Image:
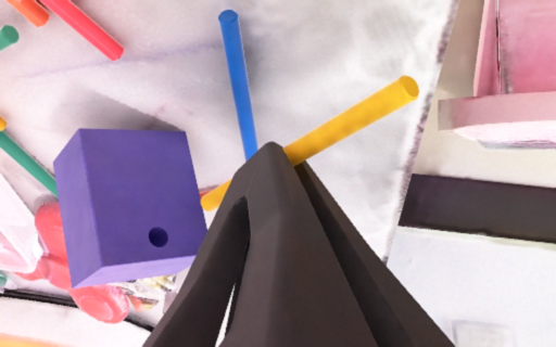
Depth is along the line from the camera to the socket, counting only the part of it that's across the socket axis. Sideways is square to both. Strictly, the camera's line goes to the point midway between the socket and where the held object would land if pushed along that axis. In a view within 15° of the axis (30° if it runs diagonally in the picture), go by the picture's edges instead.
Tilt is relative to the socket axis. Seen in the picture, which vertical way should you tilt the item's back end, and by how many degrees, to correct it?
Up, 2°
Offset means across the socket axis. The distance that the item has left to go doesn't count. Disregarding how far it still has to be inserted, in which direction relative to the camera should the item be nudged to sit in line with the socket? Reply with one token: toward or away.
toward
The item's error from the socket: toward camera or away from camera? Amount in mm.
Away from camera, 7.5 mm.
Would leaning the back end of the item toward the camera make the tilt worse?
Yes
